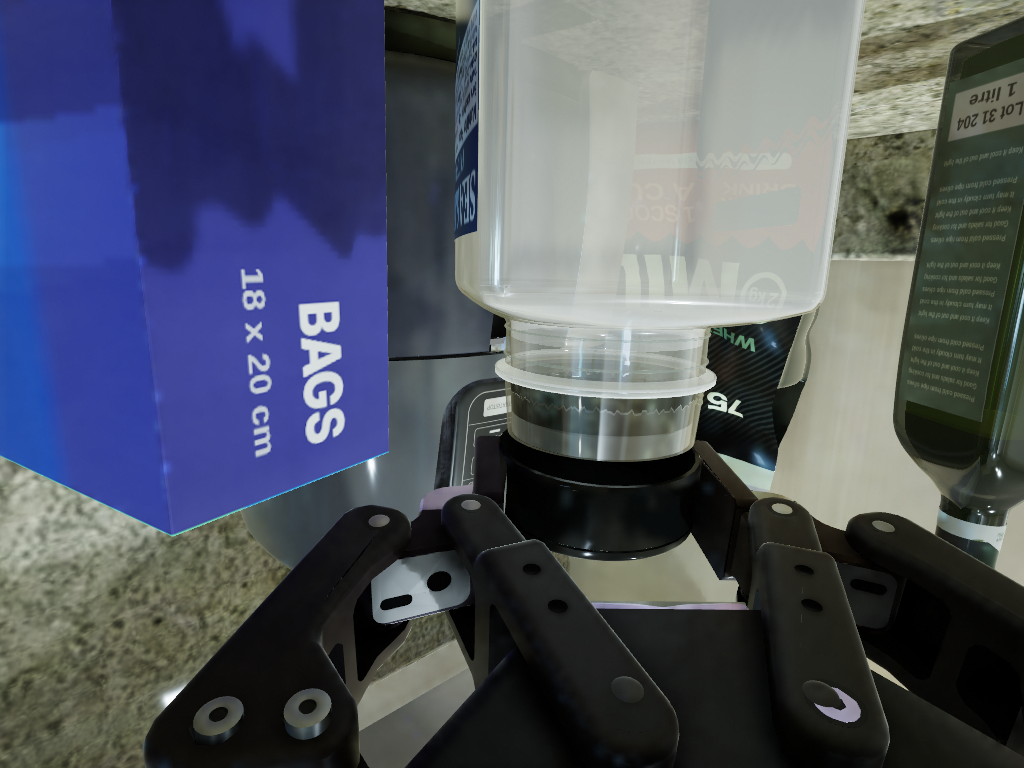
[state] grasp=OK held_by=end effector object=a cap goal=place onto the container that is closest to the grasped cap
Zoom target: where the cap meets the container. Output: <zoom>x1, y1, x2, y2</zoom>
<zoom>460, 290, 770, 600</zoom>
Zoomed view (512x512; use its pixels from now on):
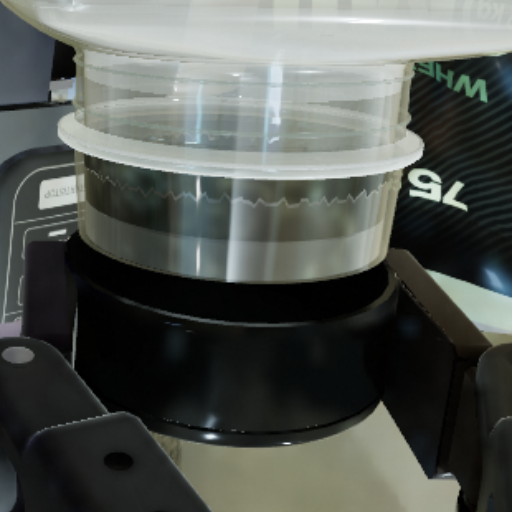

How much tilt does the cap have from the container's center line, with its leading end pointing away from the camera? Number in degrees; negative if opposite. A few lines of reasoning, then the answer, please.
Leading end at (226, 255)
10 mm back along its center line: (222, 311)
If it were straight, that would be at (223, 313)
The difference has a component of 1.2 px away from the camera
At about 2.13 px/mm, that's 1.2 / 2.13 = 0.6 mm
Its tail end leans asin(0.6 / 10) = 3° that way, so its leading end points toward the camera
Answer: -3

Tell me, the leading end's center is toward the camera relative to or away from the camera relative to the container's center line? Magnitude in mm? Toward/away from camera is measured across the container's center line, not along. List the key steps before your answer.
Leading end at (226, 255), container at (229, 233)
Gap along the axis ≈ 5.1 mm
Pushed straight on, it lands at (228, 226)
Its miss has a component of 6.6 px away from the camera
Scale that way ≈ 1.68 px/mm
Offset = 6.6 / 1.68 = 3.9 mm
Answer: away, 3.9 mm

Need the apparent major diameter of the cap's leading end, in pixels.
338 px

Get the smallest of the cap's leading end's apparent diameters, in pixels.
121 px

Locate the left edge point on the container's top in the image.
(78, 222)

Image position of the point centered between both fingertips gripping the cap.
(212, 289)

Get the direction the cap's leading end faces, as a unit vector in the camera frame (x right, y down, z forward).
[0.04, -0.96, -0.26]
